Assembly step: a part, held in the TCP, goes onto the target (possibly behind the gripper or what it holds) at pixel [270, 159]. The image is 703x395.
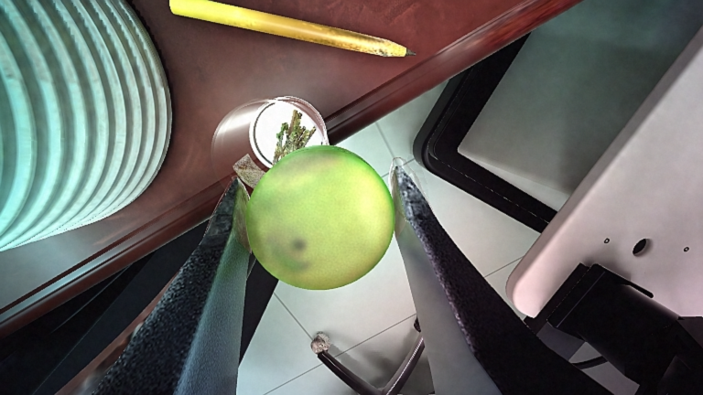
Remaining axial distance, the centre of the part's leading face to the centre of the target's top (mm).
Hard to tell from nearly end-on: probably 7 to 20 mm. A side view would settle it.

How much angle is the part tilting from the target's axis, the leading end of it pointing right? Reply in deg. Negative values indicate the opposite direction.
+1.0

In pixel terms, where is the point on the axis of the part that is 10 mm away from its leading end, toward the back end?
[323, 217]

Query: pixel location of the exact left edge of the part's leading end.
[256, 197]

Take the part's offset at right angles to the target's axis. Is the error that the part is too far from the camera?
Yes

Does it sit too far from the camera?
Yes.

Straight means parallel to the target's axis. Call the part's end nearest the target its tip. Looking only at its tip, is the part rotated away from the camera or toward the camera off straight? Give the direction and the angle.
Away from the camera, 3.7°

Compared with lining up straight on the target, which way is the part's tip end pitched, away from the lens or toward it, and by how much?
Away from the lens, 3.7°

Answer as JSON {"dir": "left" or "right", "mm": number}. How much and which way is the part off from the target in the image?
{"dir": "right", "mm": 23.2}

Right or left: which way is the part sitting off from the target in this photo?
right

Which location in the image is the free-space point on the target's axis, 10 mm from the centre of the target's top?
[267, 164]

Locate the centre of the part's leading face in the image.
[322, 209]

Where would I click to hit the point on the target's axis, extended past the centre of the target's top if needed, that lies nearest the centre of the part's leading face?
[266, 164]

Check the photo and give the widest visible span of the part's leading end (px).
129

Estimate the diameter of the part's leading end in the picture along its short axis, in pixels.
121

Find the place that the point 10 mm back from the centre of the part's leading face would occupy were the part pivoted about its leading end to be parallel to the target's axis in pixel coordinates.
[323, 219]

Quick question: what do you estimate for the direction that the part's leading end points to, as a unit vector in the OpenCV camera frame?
[-0.12, -0.26, 0.96]

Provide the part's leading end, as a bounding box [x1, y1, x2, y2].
[256, 144, 385, 267]
